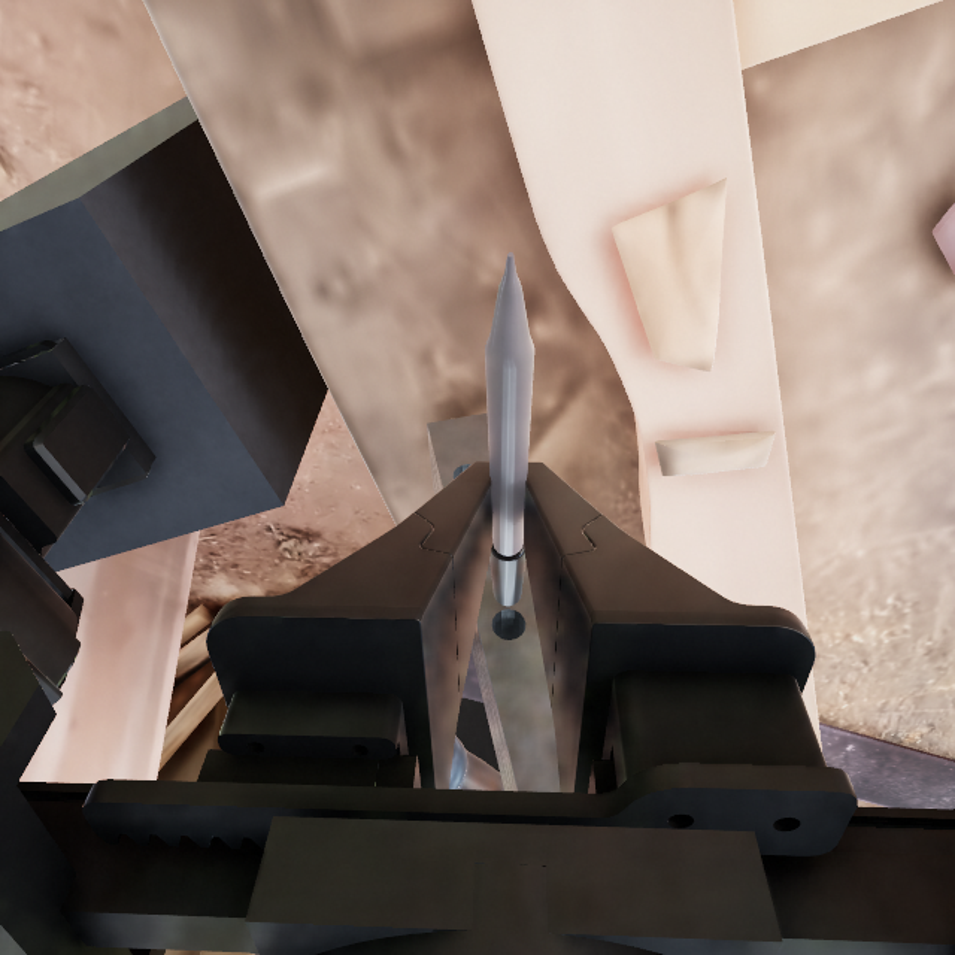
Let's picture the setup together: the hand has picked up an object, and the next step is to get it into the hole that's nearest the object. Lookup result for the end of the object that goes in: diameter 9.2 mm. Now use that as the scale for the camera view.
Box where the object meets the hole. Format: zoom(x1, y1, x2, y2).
zoom(430, 500, 610, 680)
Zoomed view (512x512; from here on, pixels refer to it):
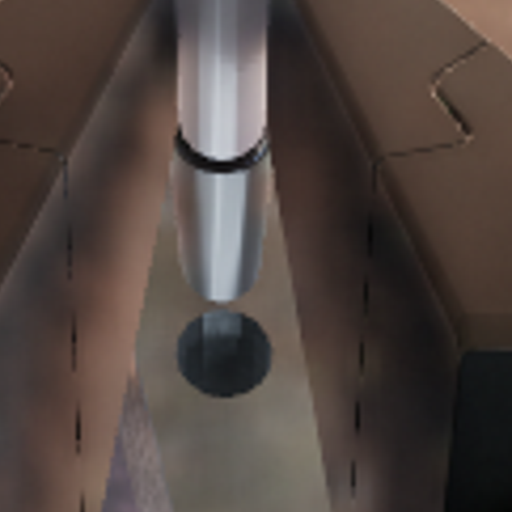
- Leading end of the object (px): (220, 267)
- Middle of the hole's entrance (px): (224, 353)
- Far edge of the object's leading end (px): (222, 229)
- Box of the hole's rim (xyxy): [175, 309, 273, 398]
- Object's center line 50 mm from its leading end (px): (222, 91)
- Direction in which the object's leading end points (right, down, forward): [0.03, 0.44, 0.90]
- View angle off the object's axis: 17°
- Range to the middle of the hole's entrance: 23.4 cm
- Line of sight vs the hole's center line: 27°
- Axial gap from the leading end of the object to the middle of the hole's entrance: 8.3 mm
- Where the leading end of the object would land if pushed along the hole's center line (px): (219, 305)
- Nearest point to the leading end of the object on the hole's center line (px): (225, 315)
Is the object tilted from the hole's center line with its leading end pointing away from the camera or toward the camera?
Away
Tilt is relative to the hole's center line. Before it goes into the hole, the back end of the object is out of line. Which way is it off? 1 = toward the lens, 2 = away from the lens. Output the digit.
1
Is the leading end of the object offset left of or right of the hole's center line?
Left
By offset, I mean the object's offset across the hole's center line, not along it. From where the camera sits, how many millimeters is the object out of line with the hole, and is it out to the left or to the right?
0.7 mm, to the left
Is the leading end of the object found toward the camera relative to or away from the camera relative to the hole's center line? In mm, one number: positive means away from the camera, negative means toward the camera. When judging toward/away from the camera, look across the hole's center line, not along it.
5.7
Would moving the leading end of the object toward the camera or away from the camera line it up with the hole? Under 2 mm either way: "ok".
Toward
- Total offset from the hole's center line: 5.8 mm
